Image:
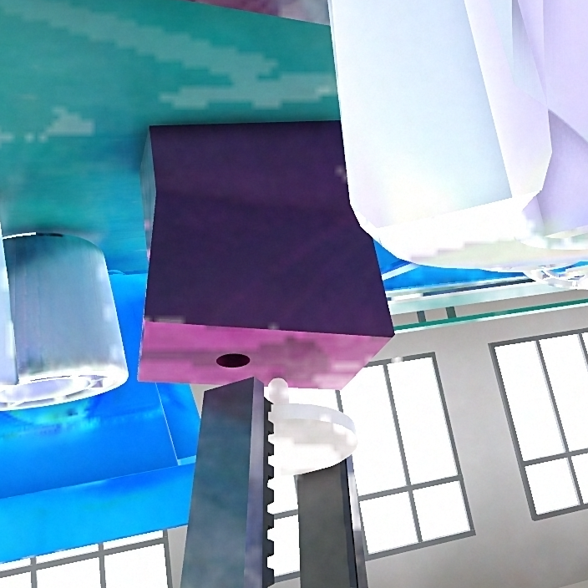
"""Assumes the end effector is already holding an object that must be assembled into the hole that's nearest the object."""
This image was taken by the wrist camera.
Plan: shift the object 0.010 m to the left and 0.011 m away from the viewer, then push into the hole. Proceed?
Not yet. That move goes the wrong way. Swing the object's rear end 6 degrees away from the viewer, pivoting on its leading end. Shift the object 0.010 m to the left and 0.011 m toward the viewer. Then guide it straight in.
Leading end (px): (277, 381)
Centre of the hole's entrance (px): (233, 360)
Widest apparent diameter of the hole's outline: 34 px
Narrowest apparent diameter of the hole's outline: 14 px
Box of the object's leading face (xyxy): [268, 376, 287, 385]
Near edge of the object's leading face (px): (277, 376)
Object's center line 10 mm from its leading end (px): (281, 422)
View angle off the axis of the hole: 66 degrees
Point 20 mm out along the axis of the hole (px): (234, 455)
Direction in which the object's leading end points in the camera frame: [-0.04, -0.73, 0.68]
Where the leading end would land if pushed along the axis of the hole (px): (277, 377)
